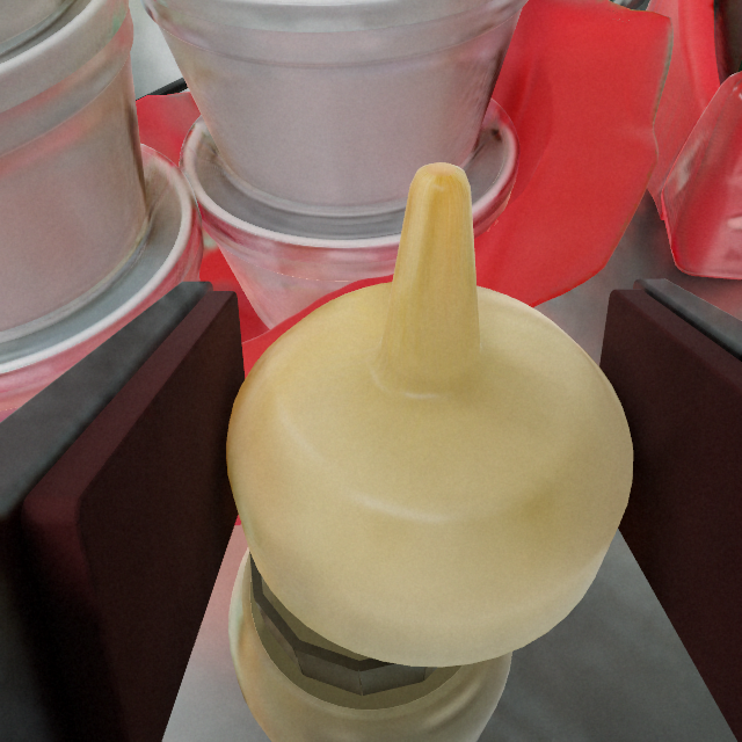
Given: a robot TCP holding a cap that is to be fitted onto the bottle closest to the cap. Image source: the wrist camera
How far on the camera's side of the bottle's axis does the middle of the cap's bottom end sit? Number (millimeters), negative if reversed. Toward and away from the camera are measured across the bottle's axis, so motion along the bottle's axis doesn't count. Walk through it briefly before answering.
Bottom at (421, 488), bottle at (366, 542)
Gap along the axis ≈ 24.0 mm
Pushed straight on, it lands at (416, 568)
Its miss has a component of 25.5 px toward the camera
Scale that way ≈ 6.33 px/mm
Offset = 25.5 / 6.33 = 4.0 mm
Final answer: 4.0
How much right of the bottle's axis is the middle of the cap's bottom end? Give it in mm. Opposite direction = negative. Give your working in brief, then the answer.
Bottom at (421, 488), bottle at (366, 542)
Gap along the axis ≈ 24.0 mm
Pushed straight on, it lands at (416, 568)
Its miss has a component of 49.4 px right
Scale that way ≈ 6.64 px/mm
Offset = 49.4 / 6.64 = 7.4 mm
Final answer: 7.4
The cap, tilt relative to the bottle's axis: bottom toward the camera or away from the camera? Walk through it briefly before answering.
If it were straight, the cap would be seen about 29° from end-on
It's seen about 34° from end-on
Its back end leans 34 - 29 = 5° away from the camera, so its bottom points toward the camera
Final answer: toward
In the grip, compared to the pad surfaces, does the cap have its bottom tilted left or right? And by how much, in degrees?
right, 1°
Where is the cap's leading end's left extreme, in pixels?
(245, 488)
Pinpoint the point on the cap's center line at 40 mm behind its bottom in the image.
(440, 183)
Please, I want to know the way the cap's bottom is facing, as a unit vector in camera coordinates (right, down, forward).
[0.02, 0.70, 0.71]
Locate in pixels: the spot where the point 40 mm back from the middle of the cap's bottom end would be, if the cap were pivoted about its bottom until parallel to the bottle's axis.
(440, 210)
